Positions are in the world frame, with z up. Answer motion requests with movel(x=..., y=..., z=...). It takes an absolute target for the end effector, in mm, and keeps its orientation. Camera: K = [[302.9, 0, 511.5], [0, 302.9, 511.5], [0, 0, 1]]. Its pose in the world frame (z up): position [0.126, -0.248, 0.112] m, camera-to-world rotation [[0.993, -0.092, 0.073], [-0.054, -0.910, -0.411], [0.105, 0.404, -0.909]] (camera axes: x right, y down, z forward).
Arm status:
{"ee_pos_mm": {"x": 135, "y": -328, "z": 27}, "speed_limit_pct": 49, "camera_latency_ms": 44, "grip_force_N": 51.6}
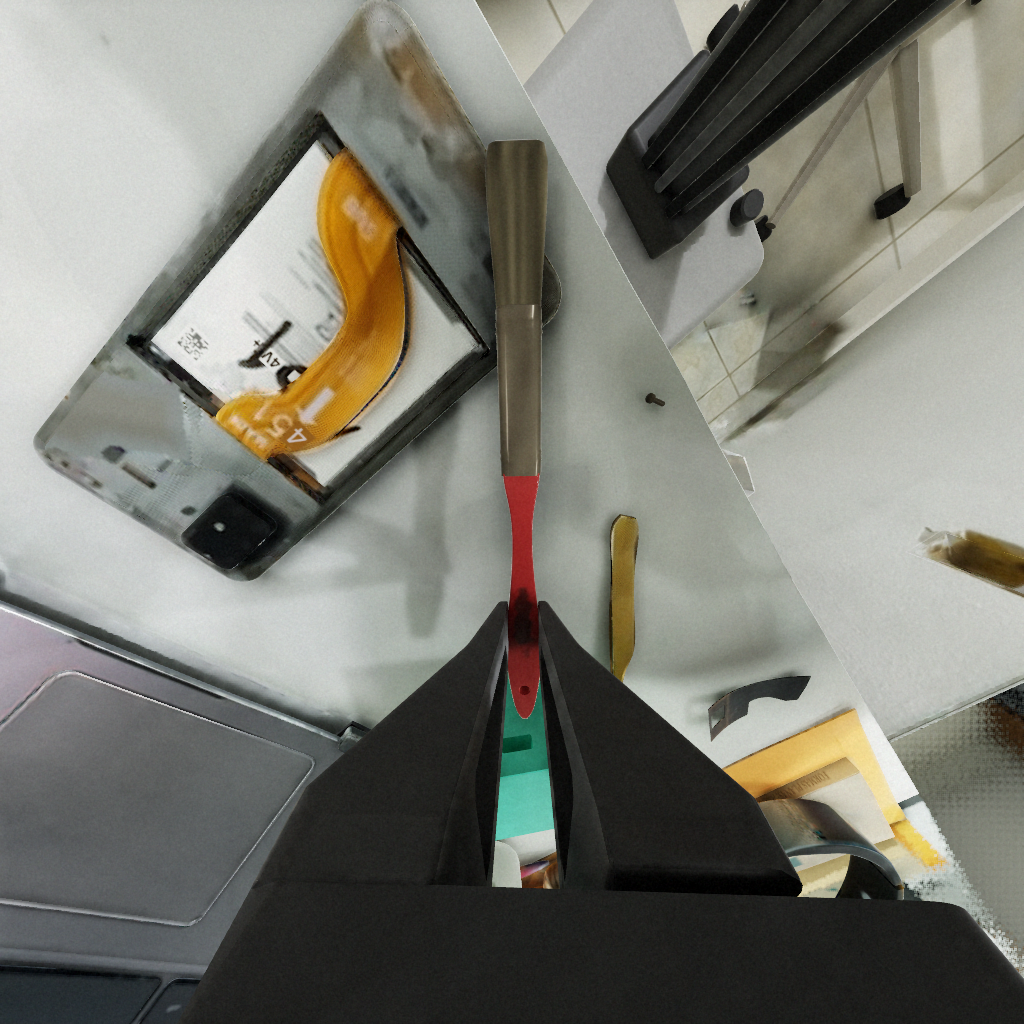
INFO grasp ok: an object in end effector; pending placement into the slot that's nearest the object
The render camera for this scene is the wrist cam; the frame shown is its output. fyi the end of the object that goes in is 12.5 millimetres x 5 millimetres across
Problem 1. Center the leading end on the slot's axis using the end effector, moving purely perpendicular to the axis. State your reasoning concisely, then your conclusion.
Now at {"x": 135, "y": -328, "z": 27}
Move by {"x": -4, "y": 0, "z": 1}
x: 135 - 4 = 131
y: -328 + 0 = -328
z: 27 + 1 = 28
=> movel(x=131, y=-328, z=28)
